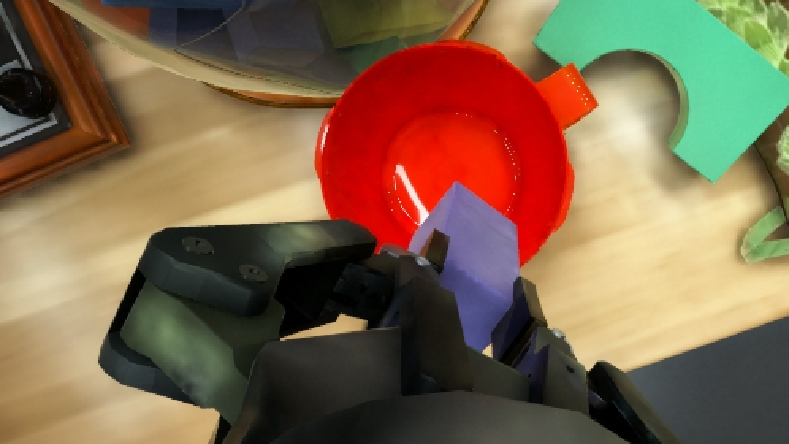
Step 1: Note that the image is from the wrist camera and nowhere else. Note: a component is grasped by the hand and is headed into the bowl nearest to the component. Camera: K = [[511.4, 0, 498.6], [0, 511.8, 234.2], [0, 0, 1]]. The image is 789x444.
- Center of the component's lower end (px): [465, 229]
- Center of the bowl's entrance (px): [445, 169]
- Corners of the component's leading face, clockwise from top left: [456, 179], [518, 224], [473, 276], [412, 234]
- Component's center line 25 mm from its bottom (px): [460, 252]
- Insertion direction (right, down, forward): [-0.04, -0.05, 1.00]
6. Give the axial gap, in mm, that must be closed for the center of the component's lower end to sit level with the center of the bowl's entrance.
Unclear from nearly end-on: probably 9 to 38 mm. A side view would help.
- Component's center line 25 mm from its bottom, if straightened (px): [463, 232]
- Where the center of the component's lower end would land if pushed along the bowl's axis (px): [466, 227]
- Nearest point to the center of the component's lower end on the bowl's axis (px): [440, 164]
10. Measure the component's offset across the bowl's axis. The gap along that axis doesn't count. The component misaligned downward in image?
Yes
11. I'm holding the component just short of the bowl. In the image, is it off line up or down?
down
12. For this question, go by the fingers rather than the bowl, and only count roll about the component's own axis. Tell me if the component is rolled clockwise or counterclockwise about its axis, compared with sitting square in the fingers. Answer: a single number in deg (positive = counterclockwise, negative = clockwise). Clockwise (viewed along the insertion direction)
-7
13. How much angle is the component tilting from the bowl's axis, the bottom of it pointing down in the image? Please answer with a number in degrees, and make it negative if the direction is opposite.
-22
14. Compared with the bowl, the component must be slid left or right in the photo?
Left
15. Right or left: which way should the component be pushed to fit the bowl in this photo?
It should be pushed to the left.
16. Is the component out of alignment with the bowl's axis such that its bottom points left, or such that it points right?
Right
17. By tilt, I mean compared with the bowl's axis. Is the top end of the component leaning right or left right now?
Left
